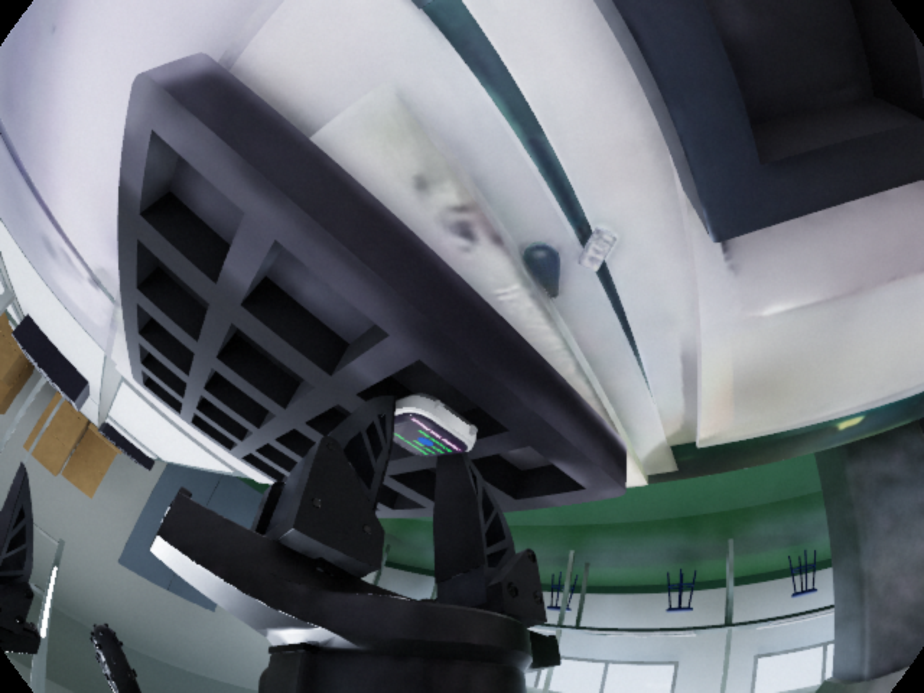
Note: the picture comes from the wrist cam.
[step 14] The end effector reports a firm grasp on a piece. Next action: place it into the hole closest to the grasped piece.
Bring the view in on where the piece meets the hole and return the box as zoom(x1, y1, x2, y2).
zoom(270, 250, 530, 510)
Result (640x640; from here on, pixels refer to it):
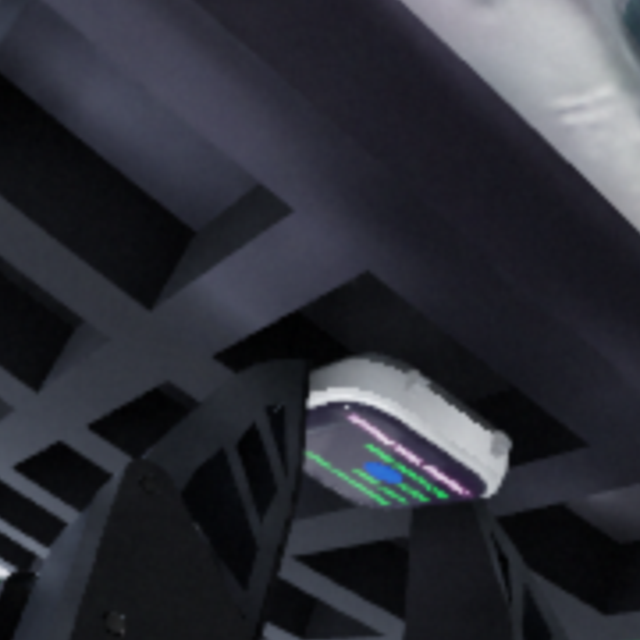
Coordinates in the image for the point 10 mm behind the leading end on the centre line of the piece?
(368, 455)
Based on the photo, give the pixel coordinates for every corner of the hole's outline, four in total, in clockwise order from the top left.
(209, 355), (367, 268), (592, 446), (410, 494)
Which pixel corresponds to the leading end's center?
(387, 409)
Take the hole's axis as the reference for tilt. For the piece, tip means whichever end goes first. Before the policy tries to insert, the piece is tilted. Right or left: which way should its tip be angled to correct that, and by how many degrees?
Left, 2.5 degrees
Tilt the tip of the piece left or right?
Left
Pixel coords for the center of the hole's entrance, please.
(392, 401)
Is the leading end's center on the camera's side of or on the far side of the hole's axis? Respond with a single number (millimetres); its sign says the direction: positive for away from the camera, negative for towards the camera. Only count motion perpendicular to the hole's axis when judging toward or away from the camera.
-3.5
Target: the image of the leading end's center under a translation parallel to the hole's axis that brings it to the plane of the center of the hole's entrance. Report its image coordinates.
(394, 392)
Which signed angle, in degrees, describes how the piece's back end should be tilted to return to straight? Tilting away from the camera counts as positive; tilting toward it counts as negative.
-5.0°
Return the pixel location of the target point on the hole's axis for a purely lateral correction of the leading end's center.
(386, 418)
